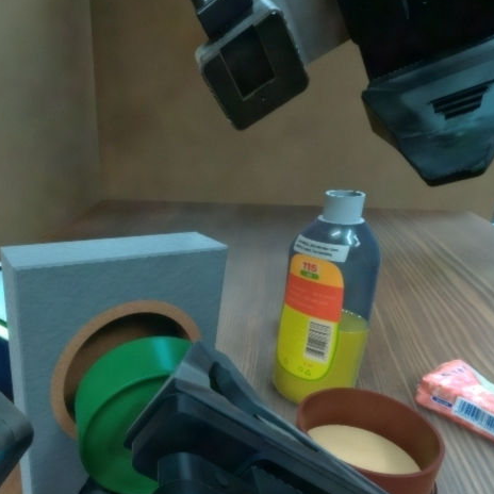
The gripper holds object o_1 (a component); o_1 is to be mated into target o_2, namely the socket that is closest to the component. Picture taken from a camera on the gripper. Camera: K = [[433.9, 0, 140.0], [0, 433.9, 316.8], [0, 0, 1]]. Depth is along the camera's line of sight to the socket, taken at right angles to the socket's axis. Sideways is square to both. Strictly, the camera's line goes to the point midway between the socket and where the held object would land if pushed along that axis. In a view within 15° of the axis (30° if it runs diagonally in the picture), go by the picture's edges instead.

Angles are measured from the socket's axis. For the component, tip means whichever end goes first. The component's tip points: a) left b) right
b
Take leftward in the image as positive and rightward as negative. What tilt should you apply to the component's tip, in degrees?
15°
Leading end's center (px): (151, 401)
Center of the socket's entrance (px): (132, 378)
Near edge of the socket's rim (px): (94, 332)
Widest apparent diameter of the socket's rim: 144 px
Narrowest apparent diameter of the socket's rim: 109 px
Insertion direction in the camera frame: [-0.44, -0.39, 0.81]
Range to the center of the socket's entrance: 20.9 cm
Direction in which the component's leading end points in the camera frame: [-0.17, -0.48, 0.86]
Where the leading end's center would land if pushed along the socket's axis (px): (132, 378)
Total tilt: 16°
